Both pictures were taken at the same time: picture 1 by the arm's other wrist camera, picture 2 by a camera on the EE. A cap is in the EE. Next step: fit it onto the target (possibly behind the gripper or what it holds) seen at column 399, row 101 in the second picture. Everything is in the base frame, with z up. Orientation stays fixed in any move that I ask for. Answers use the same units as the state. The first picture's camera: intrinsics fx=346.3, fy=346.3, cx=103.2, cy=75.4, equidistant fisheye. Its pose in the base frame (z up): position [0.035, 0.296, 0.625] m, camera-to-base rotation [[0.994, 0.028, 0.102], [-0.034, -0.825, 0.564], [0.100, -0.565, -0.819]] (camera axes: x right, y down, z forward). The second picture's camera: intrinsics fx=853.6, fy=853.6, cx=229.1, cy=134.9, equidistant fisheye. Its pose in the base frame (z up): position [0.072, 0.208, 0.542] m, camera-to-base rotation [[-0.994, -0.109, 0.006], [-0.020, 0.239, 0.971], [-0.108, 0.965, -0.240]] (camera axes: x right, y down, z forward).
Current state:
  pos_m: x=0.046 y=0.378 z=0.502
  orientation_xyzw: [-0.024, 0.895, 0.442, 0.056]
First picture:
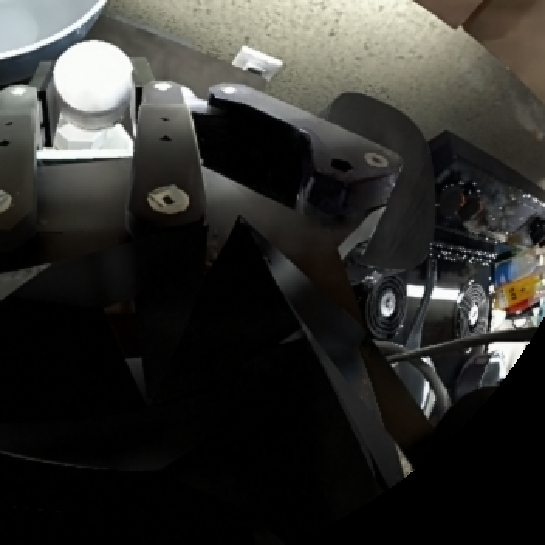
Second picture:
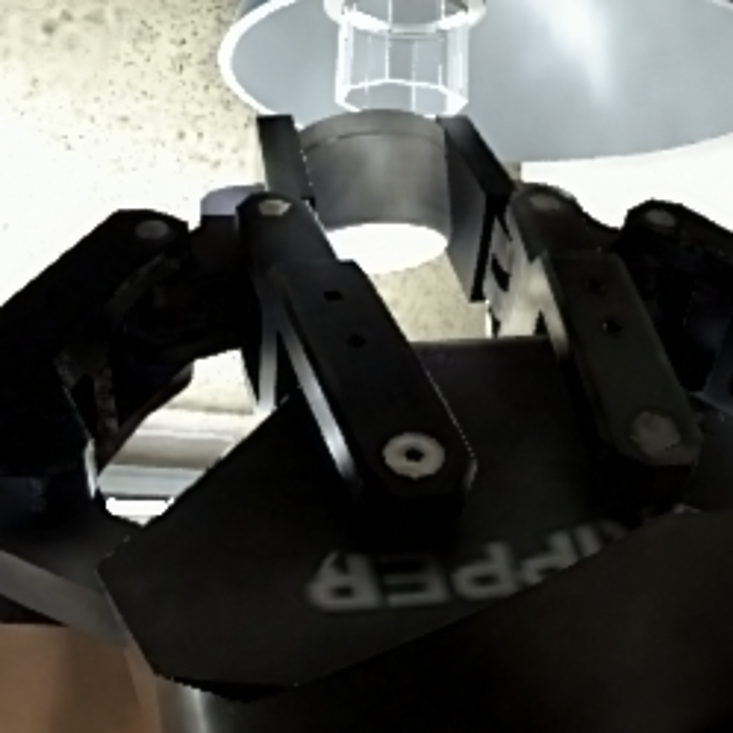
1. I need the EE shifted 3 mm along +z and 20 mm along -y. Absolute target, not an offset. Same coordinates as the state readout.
x=0.046 y=0.358 z=0.505
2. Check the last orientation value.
[-0.024, 0.895, 0.442, 0.056]
